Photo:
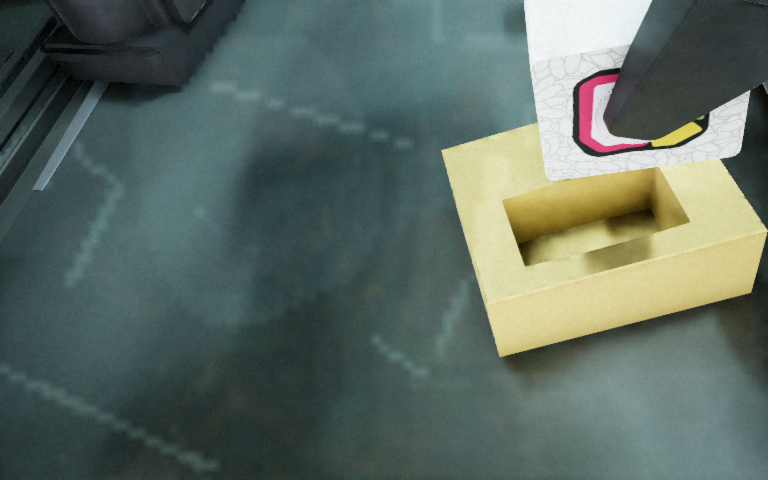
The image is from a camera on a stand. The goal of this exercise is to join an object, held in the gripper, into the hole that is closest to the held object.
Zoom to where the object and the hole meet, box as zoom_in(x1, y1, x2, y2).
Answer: zoom_in(348, 0, 768, 420)
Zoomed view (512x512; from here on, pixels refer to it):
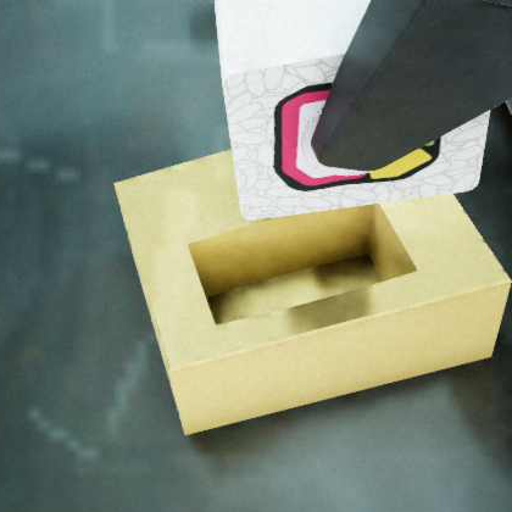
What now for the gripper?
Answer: Twist the object 12° counterclockwise, as seen from its rear end. Move the object 8.7 mm left and 2.6 mm closer to the camera. Then slide it straight in.
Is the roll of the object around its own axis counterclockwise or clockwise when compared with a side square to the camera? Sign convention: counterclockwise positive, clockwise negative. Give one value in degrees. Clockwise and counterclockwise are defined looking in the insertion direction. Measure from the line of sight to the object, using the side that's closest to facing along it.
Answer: +8
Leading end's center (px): [347, 163]
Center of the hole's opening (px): [296, 256]
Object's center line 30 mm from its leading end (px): [346, 12]
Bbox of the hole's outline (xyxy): [186, 190, 419, 327]
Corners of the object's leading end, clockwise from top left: [234, 140], [449, 106], [478, 190], [242, 222]
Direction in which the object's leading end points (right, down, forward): [0.27, 0.60, 0.75]
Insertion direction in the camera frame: [0.25, 0.61, 0.75]
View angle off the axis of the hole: 40°
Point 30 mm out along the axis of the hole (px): [291, 138]
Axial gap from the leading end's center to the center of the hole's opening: 21.2 mm
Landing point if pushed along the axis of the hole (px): [344, 245]
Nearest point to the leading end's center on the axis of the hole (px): [293, 177]
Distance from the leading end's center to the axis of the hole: 9.0 mm
